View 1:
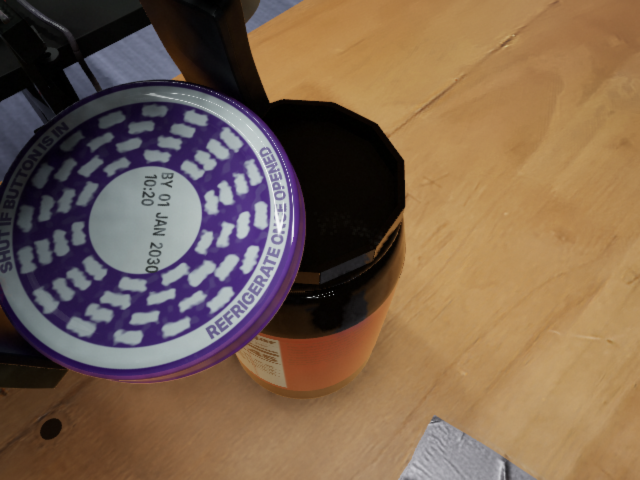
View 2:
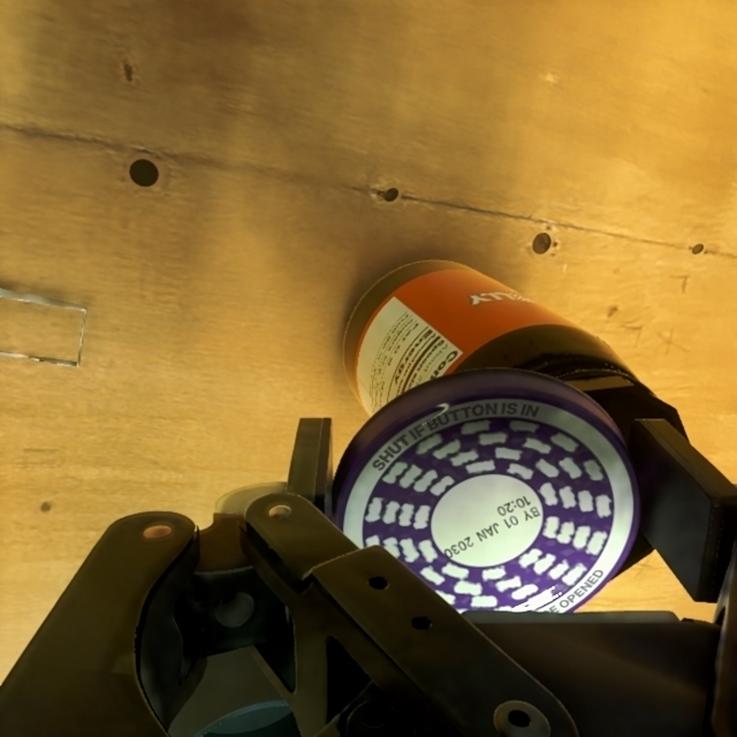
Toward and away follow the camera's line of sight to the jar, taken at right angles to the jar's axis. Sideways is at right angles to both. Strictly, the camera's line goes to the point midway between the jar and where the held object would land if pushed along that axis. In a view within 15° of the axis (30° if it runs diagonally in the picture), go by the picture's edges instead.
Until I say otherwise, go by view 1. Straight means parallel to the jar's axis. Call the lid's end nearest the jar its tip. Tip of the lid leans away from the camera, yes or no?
Yes
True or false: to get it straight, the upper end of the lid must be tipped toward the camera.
False
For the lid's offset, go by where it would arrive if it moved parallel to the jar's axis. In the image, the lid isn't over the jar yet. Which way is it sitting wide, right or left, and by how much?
Left, 37 mm
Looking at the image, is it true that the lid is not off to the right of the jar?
Yes
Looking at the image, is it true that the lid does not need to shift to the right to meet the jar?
No
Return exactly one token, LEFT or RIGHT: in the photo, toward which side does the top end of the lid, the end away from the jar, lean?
LEFT
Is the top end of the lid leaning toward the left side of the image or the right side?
Left side
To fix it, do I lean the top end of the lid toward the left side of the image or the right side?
Right side
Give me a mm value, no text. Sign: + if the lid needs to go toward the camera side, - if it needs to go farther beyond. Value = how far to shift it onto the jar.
-16
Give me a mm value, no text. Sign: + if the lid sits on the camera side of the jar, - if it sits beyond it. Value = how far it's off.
16
